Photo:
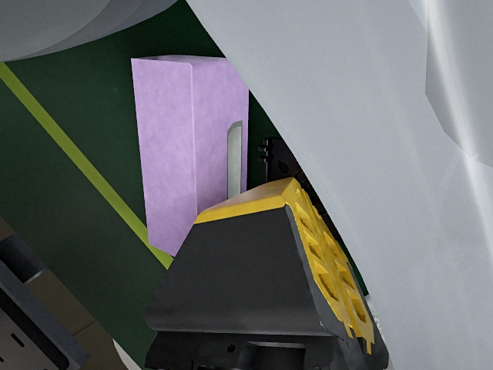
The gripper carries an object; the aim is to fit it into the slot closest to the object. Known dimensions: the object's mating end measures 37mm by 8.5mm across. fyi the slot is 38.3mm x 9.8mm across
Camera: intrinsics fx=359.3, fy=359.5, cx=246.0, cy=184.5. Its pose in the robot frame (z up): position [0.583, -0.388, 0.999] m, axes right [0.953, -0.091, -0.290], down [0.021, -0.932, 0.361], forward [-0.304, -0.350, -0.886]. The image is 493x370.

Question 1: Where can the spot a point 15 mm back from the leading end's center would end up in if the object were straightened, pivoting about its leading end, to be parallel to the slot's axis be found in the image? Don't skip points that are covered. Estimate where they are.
(294, 190)

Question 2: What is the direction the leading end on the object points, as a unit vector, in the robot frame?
[-0.94, 0.09, -0.32]

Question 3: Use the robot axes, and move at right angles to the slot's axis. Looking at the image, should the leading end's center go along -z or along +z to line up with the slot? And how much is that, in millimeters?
7 mm -z

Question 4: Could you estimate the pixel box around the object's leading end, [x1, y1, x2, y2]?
[257, 136, 269, 220]

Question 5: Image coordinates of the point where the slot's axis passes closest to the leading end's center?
(272, 178)

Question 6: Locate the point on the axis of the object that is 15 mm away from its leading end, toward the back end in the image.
(295, 189)

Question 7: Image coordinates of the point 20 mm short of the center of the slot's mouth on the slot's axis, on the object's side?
(270, 178)

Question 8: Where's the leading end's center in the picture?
(263, 181)

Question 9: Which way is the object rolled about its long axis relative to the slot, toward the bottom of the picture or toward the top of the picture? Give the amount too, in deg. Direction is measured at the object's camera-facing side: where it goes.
0.9° down

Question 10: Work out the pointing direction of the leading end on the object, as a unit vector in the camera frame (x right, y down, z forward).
[-0.81, -0.22, 0.54]

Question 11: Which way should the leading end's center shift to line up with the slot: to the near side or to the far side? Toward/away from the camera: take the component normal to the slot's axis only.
far side

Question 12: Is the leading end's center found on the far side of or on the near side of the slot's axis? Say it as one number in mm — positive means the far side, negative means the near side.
-7

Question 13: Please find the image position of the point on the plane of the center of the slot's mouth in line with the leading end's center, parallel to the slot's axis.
(225, 170)

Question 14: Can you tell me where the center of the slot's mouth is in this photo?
(234, 168)

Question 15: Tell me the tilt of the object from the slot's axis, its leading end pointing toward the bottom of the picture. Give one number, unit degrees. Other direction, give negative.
1.2
